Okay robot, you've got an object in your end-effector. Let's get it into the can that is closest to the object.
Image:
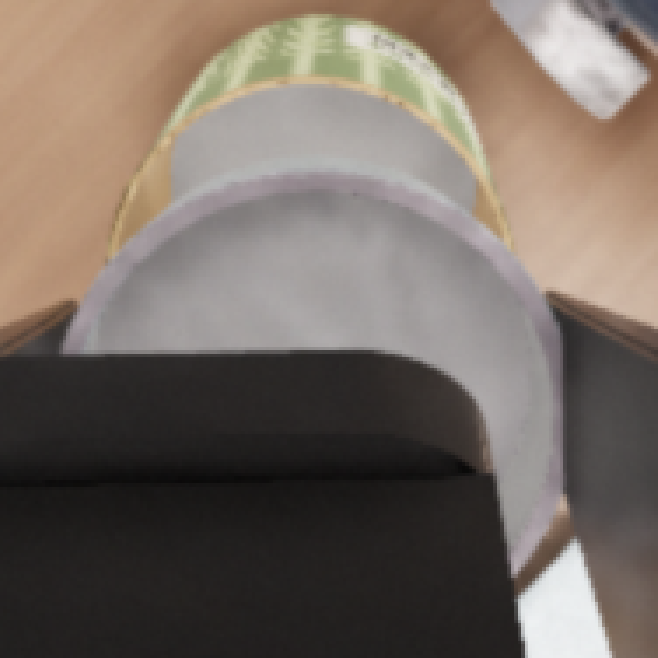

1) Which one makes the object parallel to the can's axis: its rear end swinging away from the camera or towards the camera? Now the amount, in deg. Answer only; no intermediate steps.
Towards, 6°
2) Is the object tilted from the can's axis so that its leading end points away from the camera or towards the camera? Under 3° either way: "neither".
Towards
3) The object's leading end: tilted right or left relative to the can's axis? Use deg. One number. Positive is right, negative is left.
-4
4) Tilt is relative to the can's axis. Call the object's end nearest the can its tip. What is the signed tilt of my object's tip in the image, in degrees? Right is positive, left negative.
-4°
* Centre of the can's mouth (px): (310, 282)
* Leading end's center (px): (312, 370)
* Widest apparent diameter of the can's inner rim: 401 px
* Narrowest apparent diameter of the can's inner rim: 387 px
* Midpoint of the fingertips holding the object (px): (302, 323)
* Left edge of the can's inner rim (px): (114, 262)
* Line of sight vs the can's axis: 23°
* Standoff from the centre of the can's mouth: 24 mm
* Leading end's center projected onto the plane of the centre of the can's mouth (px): (318, 292)
